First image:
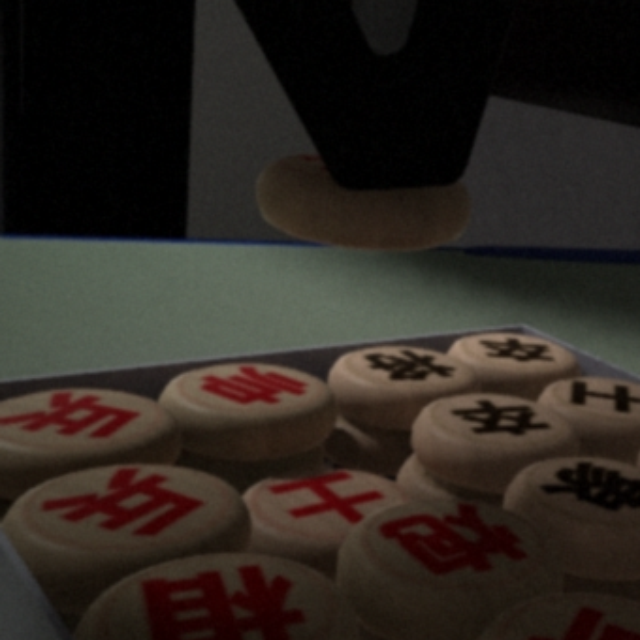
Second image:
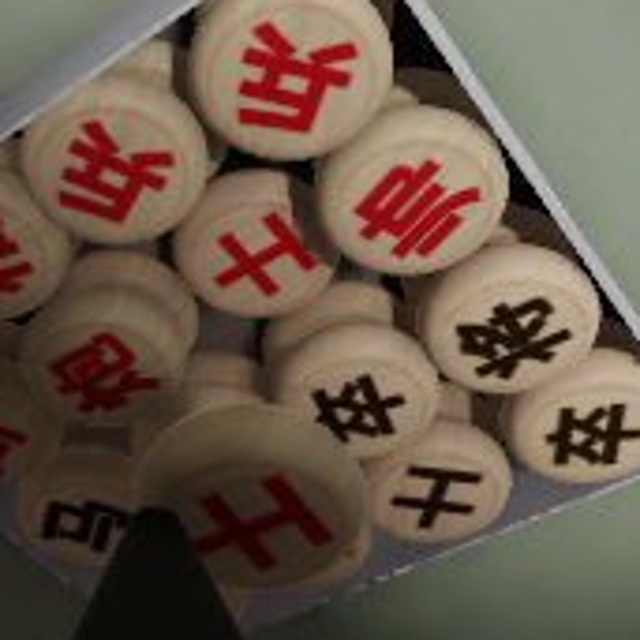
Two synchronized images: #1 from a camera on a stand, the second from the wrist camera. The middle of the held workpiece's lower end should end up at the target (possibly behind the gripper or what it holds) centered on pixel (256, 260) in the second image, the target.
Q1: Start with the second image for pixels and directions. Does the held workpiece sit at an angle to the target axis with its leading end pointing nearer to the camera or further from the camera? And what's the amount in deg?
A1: further, 1 deg

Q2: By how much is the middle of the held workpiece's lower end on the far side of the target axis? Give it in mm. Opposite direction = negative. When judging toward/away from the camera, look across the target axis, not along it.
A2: 1.5

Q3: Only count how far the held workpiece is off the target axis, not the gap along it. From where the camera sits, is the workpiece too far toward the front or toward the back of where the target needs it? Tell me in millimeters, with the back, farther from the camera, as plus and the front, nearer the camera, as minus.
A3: +1.5 mm

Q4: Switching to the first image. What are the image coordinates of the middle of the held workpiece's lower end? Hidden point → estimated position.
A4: [364, 230]

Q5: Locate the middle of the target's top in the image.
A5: [331, 499]

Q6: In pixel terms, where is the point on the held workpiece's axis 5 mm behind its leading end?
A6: [367, 192]

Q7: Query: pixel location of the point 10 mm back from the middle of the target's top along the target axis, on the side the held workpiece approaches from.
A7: [336, 434]

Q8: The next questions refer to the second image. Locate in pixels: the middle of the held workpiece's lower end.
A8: [249, 471]

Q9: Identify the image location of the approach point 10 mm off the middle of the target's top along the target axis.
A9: [259, 302]

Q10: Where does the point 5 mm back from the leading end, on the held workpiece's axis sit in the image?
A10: [249, 505]

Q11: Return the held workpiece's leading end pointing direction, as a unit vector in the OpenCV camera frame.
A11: [0.08, -0.51, 0.86]

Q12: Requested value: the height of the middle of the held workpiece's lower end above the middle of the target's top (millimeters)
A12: 39.6 mm

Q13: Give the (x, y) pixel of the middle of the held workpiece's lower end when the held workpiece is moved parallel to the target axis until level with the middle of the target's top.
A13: [241, 268]

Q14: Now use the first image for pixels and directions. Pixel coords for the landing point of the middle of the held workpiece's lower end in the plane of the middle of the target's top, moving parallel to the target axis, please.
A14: [341, 508]
